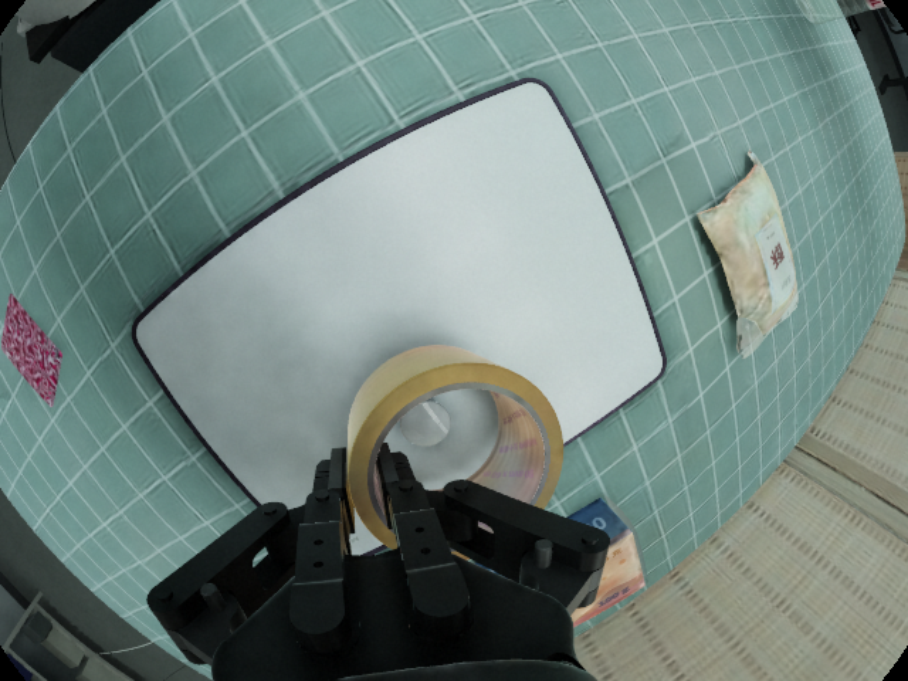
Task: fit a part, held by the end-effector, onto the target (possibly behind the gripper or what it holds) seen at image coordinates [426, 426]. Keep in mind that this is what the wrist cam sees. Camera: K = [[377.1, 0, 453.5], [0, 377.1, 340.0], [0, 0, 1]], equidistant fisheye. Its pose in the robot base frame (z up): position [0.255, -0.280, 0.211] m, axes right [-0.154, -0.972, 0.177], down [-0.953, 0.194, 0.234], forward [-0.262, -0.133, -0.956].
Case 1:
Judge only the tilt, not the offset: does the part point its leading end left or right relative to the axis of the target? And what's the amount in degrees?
6° left
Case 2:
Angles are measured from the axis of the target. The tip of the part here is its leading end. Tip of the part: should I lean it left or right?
Right.
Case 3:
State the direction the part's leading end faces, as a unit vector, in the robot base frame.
[-0.10, 0.11, -0.99]
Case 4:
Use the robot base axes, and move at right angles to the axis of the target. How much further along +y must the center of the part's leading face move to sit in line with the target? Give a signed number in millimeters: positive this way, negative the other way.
4.1
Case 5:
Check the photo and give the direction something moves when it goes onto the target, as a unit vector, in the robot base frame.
[0.00, 0.00, -1.00]
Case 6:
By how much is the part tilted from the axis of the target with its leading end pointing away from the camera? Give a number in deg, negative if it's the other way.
6
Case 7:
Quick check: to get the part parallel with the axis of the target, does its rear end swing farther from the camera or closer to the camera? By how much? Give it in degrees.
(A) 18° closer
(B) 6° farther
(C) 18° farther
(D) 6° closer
B
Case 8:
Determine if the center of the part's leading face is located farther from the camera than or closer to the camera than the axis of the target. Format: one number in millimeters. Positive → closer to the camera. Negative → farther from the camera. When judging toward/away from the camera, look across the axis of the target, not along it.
0.5
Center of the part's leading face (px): [435, 430]
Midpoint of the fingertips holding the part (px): [363, 471]
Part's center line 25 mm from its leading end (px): [446, 447]
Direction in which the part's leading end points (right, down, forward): [-0.26, -0.11, 0.96]
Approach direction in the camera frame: [-0.18, -0.23, 0.96]
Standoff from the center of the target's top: 8.1 mm
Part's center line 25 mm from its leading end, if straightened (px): [442, 453]
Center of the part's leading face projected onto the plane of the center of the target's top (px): [433, 424]
